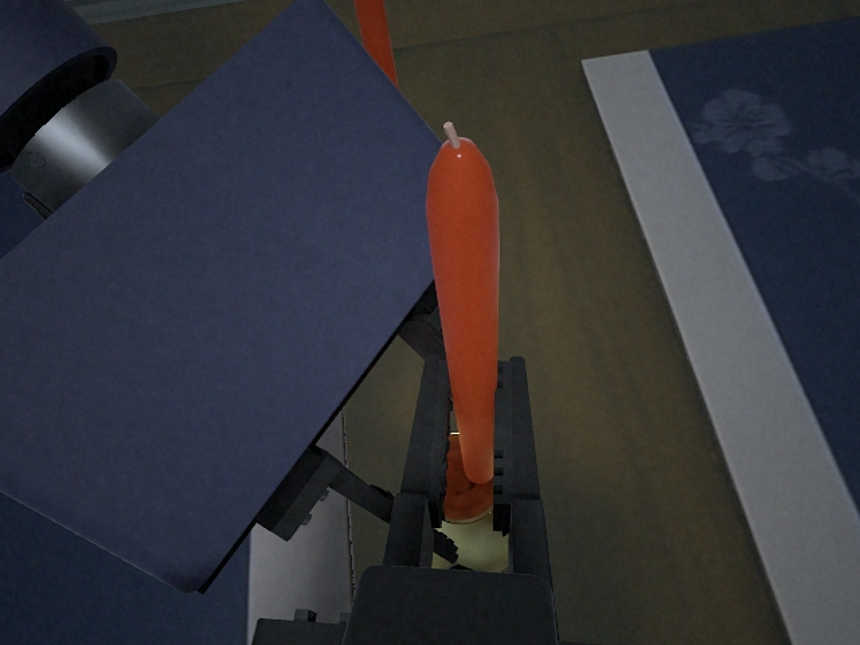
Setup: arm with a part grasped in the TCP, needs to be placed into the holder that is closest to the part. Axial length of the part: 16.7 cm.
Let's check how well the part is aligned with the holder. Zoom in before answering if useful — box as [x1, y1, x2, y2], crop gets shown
[350, 400, 540, 590]
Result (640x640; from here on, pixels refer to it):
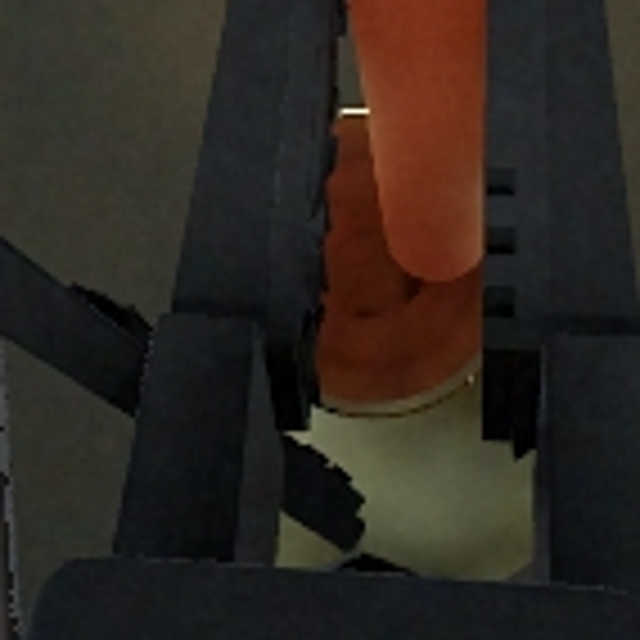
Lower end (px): (436, 231)
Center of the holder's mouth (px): (370, 254)
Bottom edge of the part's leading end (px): (438, 283)
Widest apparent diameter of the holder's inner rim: 275 px
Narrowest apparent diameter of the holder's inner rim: 267 px
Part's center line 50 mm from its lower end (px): (427, 97)
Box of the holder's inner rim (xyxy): [236, 121, 505, 396]
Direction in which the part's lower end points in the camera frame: [0.09, 0.47, 0.88]
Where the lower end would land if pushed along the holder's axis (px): (436, 235)
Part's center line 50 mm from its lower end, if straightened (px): (430, 103)
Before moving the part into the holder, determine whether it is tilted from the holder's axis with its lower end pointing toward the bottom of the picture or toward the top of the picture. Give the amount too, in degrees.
Down, 1°
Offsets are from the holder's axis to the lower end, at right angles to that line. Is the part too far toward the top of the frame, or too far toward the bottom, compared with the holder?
Too far toward the top
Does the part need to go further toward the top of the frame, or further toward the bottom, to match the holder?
Further toward the bottom
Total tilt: 1°
